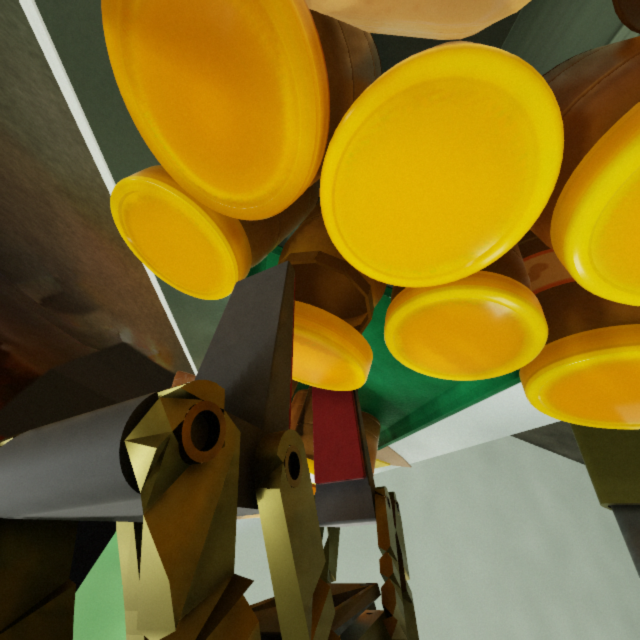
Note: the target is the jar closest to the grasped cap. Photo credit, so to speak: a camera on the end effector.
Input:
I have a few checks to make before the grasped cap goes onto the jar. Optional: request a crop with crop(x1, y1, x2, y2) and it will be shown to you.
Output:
crop(230, 250, 420, 440)
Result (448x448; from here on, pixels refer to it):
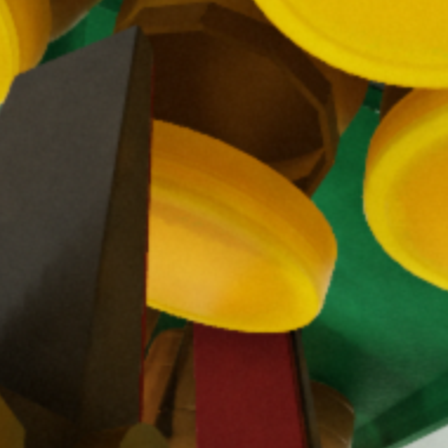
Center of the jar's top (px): [202, 136]
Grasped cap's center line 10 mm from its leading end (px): [163, 263]
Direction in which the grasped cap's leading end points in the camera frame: [0.32, -0.79, 0.51]
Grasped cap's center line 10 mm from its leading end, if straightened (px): [164, 260]
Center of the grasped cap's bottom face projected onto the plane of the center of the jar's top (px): [207, 159]

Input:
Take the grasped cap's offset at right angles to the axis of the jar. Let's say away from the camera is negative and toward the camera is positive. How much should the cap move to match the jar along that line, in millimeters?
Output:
+6.0 mm

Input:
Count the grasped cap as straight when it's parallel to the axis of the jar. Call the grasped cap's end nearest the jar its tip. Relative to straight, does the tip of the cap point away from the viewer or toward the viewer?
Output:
toward
